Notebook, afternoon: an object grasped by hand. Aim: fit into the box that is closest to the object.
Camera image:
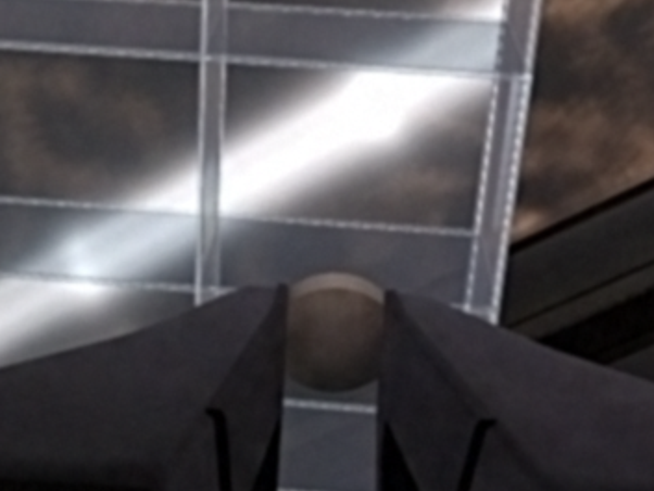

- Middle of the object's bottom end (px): (333, 319)
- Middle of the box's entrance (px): (353, 187)
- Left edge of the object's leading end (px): (270, 317)
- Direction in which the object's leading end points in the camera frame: [0.04, -0.57, 0.82]
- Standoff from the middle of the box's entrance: 11.2 mm
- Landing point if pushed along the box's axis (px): (337, 268)
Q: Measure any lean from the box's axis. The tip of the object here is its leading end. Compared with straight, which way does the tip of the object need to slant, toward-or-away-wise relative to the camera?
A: Away from the camera
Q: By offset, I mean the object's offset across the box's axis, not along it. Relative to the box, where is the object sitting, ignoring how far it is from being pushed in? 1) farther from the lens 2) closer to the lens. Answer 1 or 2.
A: 1
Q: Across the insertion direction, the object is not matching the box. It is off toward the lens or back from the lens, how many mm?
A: Back from the lens, 9.0 mm.
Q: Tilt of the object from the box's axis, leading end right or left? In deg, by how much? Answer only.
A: Left, 3°
